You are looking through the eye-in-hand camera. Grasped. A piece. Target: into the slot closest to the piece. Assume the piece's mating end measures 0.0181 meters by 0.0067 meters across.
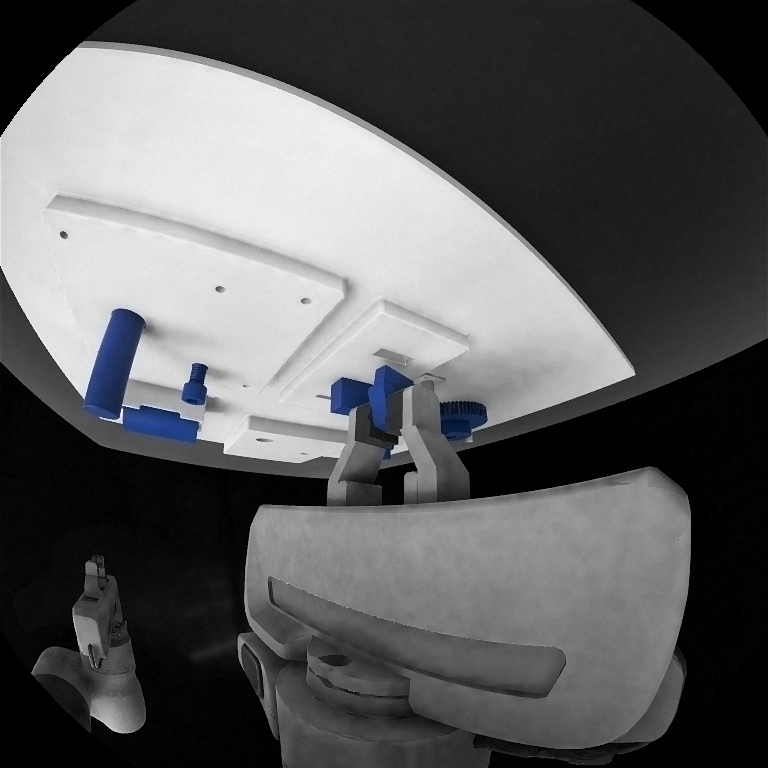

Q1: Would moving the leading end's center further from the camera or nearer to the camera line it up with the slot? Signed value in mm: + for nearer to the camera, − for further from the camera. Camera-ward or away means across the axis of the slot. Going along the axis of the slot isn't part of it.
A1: +3.6
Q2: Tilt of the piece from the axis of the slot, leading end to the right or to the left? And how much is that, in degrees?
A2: Right, 7°
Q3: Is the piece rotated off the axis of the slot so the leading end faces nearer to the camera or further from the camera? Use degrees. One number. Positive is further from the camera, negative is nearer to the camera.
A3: +8
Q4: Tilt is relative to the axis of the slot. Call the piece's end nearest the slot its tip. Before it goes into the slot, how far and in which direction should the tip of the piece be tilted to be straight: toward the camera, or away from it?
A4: 8° toward the camera
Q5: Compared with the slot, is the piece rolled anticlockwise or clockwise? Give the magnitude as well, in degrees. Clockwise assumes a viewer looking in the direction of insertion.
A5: Clockwise, 7°
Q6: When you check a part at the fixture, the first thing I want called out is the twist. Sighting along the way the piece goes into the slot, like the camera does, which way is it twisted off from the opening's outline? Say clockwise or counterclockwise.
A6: clockwise
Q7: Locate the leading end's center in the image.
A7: (395, 375)
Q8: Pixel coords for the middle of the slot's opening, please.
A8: (394, 357)
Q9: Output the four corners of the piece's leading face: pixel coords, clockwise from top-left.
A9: (375, 369), (385, 364), (413, 381), (403, 385)
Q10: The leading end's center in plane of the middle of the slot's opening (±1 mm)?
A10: No
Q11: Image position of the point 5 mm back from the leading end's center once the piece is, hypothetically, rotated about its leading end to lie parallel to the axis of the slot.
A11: (395, 385)
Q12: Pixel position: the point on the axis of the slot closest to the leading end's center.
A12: (395, 372)
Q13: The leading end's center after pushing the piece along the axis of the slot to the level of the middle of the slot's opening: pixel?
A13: (394, 360)
